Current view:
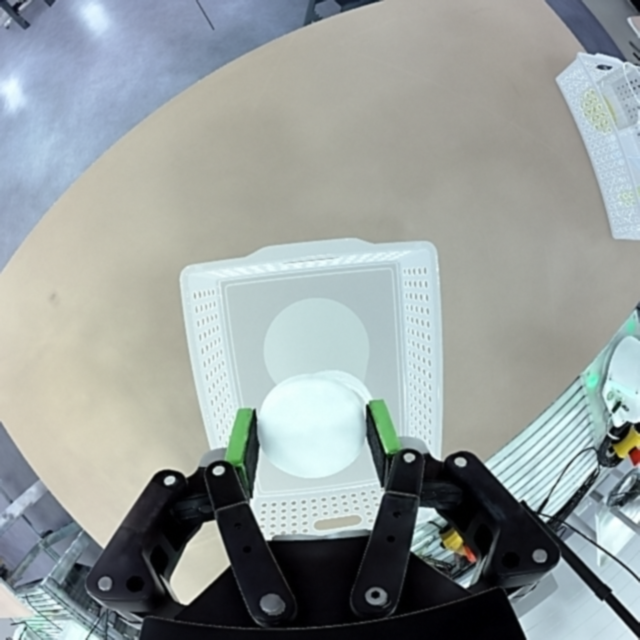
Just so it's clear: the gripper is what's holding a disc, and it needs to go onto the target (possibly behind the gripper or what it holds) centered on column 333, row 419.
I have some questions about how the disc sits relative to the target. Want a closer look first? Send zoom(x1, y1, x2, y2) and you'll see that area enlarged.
zoom(160, 260, 420, 520)
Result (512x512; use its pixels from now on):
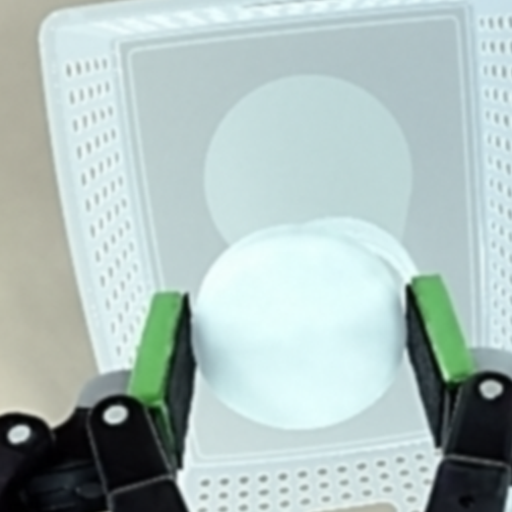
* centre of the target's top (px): (341, 314)
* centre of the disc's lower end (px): (298, 319)
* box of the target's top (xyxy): [254, 232, 426, 388]
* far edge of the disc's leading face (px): (313, 403)
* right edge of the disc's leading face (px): (399, 302)
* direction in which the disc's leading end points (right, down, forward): [-0.05, -0.13, 0.99]
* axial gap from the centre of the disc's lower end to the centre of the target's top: 1.1 mm
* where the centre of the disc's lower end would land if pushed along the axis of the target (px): (298, 317)
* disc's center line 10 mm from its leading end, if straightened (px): (300, 336)

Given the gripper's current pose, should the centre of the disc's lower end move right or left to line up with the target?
right

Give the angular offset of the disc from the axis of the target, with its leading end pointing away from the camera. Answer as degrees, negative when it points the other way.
0
